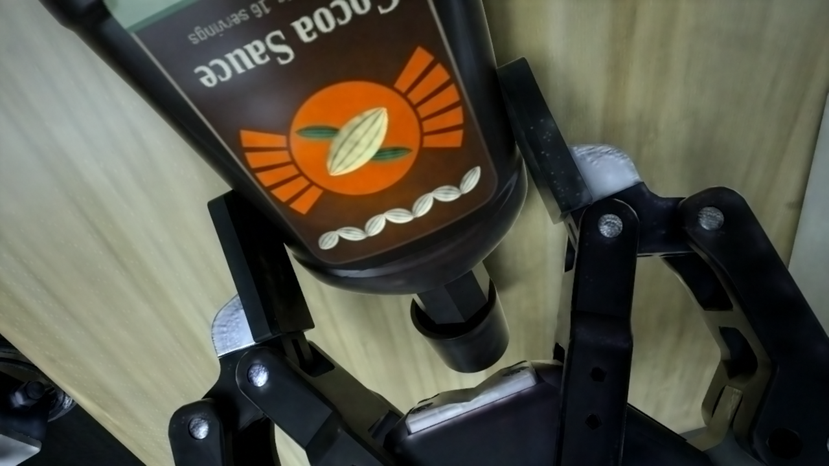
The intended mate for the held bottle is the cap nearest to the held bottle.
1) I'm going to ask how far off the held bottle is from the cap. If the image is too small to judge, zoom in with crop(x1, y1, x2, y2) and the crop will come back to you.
crop(300, 120, 600, 420)
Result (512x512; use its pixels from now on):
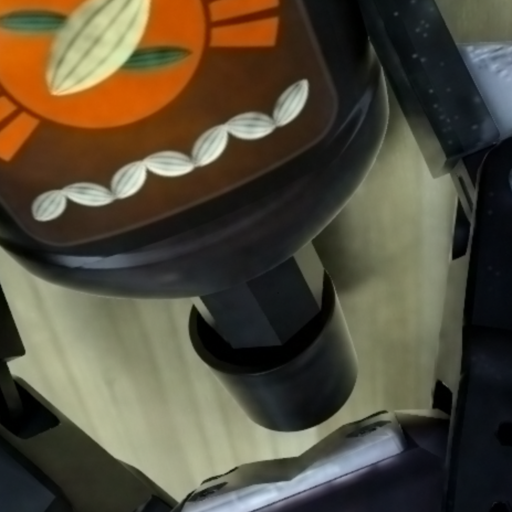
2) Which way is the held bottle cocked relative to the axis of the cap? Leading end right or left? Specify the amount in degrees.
right, 1°
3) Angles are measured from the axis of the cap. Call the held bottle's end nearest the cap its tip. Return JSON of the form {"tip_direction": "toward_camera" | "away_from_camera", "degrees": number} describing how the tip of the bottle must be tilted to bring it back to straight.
{"tip_direction": "toward_camera", "degrees": 2}
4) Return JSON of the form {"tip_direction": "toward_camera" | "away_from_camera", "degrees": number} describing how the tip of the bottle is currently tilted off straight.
{"tip_direction": "away_from_camera", "degrees": 2}
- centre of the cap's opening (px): (259, 307)
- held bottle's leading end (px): (264, 294)
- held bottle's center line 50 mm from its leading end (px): (166, 125)
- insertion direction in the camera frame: [0.36, 0.67, 0.65]
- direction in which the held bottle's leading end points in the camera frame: [0.37, 0.63, 0.68]
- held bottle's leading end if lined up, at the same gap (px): (254, 298)
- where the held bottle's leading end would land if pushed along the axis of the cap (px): (269, 303)
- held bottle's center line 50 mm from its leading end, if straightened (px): (169, 114)
